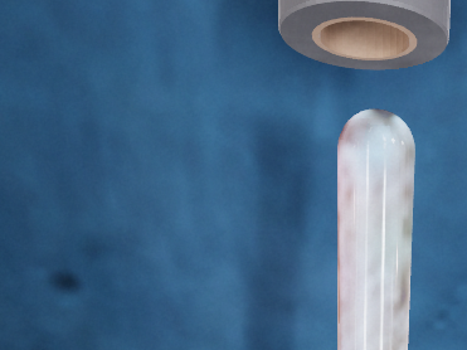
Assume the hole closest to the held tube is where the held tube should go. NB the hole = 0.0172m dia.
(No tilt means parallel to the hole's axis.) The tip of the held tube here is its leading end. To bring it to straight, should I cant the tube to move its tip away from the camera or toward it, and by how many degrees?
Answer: Tip away from the camera, 8.6°
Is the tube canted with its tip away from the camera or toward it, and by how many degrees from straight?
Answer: Tip toward the camera, 8.6°
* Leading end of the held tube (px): [377, 108]
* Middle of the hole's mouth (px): [365, 40]
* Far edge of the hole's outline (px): [365, 57]
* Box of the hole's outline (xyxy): [318, 20, 410, 57]
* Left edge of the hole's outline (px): [318, 37]
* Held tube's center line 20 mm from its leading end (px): [375, 214]
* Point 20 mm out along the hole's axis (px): [363, 149]
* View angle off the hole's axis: 69.1 degrees
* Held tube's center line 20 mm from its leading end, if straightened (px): [375, 214]
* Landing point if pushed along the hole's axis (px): [378, 41]
